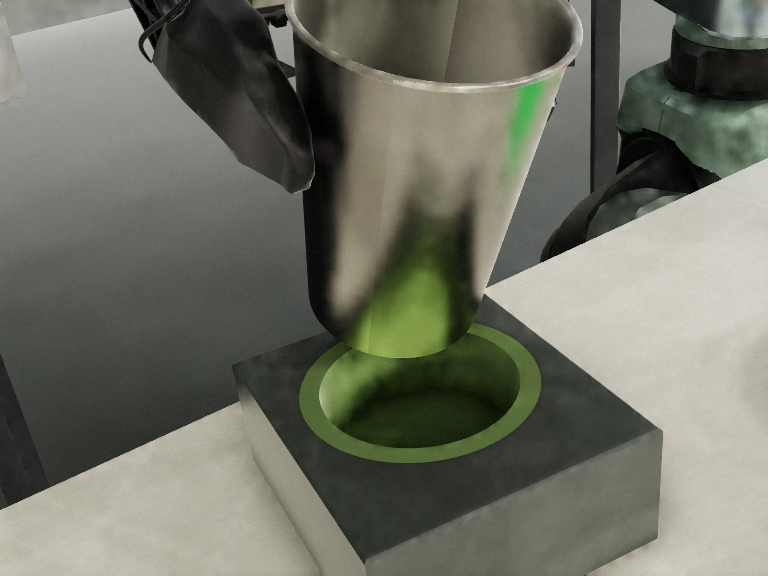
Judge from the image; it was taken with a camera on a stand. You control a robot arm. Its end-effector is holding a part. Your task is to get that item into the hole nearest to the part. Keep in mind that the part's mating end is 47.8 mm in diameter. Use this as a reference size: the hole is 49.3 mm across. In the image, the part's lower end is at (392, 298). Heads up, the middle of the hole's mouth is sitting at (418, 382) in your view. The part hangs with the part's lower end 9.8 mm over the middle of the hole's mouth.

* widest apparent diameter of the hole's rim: 202 px
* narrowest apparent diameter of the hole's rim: 118 px
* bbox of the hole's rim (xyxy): [319, 328, 520, 448]
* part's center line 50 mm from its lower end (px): (415, 139)
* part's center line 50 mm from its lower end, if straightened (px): (371, 117)
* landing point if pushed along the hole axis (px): (396, 329)
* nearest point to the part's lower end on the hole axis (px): (415, 349)
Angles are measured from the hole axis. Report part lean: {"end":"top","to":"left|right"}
{"end":"top","to":"right"}
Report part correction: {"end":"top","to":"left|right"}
{"end":"top","to":"left"}
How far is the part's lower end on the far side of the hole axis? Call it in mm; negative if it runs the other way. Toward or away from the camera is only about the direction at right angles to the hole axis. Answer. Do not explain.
25
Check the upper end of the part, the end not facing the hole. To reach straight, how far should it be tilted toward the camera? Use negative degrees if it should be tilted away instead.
-14°
